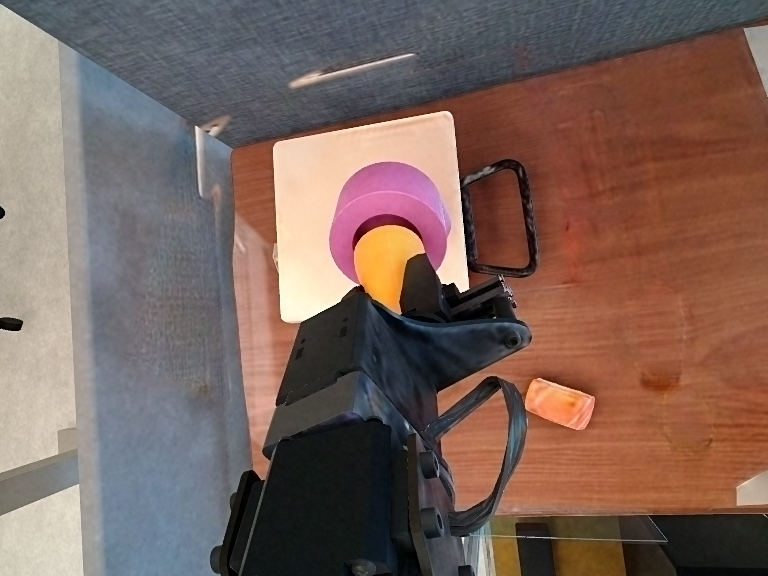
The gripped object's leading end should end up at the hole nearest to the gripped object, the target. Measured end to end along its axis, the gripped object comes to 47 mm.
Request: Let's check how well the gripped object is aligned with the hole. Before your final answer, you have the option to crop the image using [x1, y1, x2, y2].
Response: [290, 170, 450, 330]
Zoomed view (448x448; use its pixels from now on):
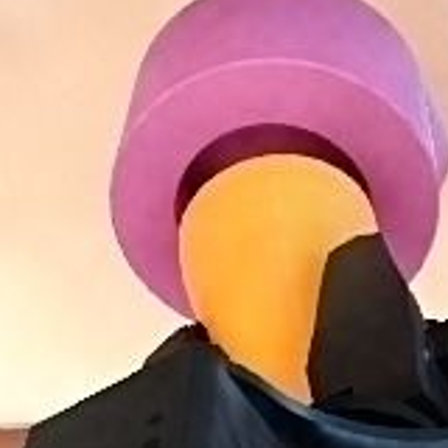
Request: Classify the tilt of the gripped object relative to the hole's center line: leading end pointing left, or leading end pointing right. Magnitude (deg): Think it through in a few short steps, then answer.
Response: Leading end at (277, 231)
30 mm back along its center line: (297, 345)
If it were straight, that would be at (273, 329)
The difference has a component of 25.6 px right
At about 5.97 px/mm, that's 25.6 / 5.97 = 4.3 mm
Its back end leans asin(4.3 / 30) = 8° that way, so its leading end points left
Answer: left, 8 deg
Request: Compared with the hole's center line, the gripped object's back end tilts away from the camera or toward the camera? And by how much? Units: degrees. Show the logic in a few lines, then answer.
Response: If it were straight, the gripped object would be seen about 33° from end-on
It's seen about 41° from end-on
Its back end leans 41 - 33 = 8° away from the camera, so its leading end points toward the camera
Answer: away, 8 deg
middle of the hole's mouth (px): (274, 213)
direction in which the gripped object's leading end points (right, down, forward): [-0.11, -0.70, 0.71]
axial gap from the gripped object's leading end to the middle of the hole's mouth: 6.3 mm
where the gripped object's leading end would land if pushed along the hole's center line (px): (278, 213)
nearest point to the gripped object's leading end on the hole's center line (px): (273, 231)
